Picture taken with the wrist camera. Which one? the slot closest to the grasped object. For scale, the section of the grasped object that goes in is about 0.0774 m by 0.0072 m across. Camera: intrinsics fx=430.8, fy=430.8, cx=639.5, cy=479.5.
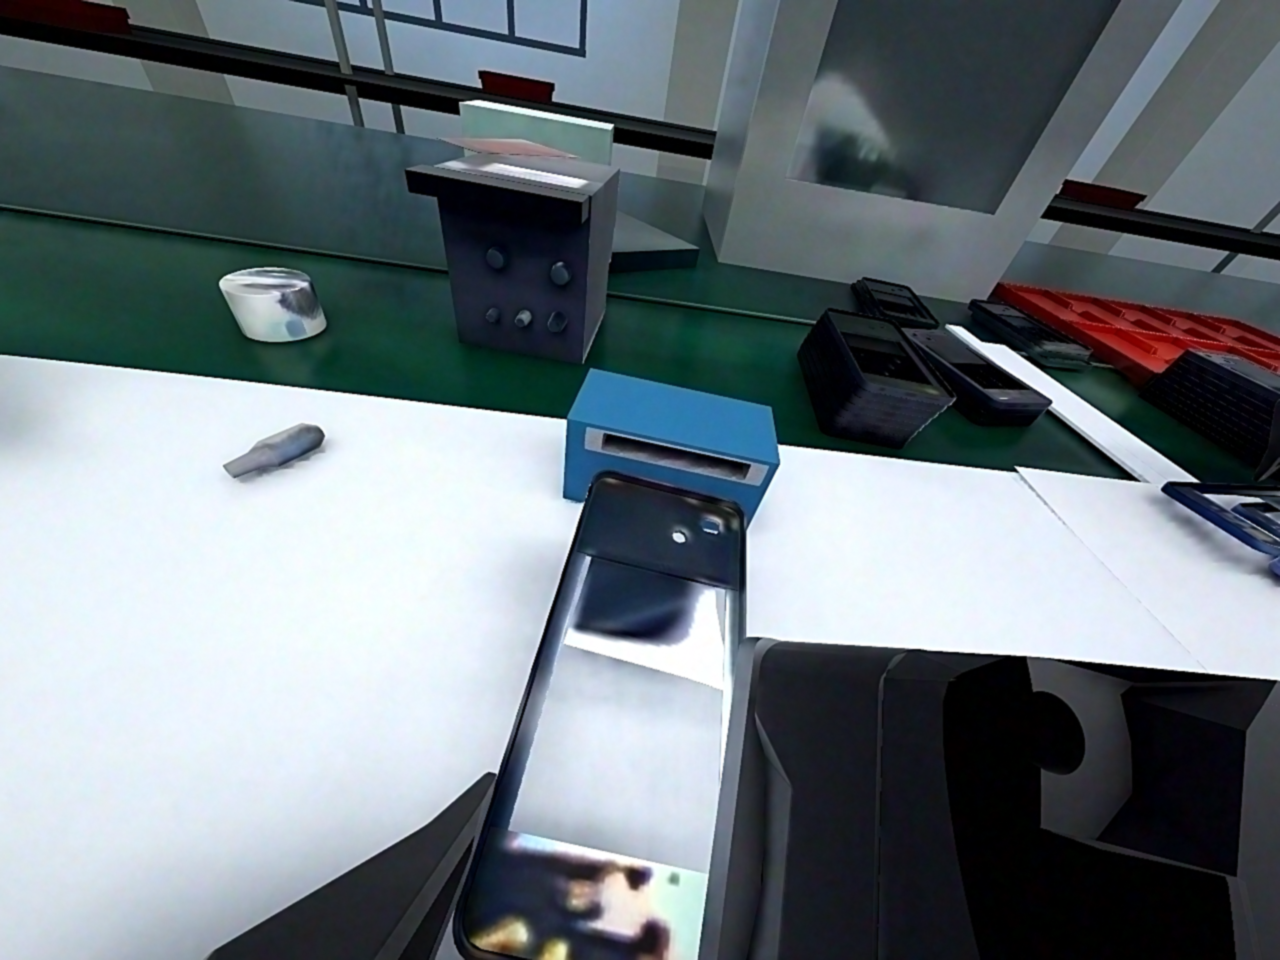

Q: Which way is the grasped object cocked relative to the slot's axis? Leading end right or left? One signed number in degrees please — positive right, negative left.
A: 1
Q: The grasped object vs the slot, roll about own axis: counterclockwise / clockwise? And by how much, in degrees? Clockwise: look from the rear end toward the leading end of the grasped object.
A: Clockwise, 3°
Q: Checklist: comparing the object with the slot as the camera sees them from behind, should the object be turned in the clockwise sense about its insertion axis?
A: No
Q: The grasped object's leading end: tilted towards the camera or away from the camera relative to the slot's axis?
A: Towards
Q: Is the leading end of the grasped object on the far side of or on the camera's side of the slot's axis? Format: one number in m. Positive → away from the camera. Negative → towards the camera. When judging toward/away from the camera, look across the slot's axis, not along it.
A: -0.0030
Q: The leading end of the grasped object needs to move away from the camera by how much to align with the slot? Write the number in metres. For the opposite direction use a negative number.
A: 0.0030
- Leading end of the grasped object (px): [670, 488]
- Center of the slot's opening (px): [675, 457]
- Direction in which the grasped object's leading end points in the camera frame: [0.16, -0.73, 0.66]
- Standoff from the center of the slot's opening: 0.0292 m
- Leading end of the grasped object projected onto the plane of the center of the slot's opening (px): [674, 452]
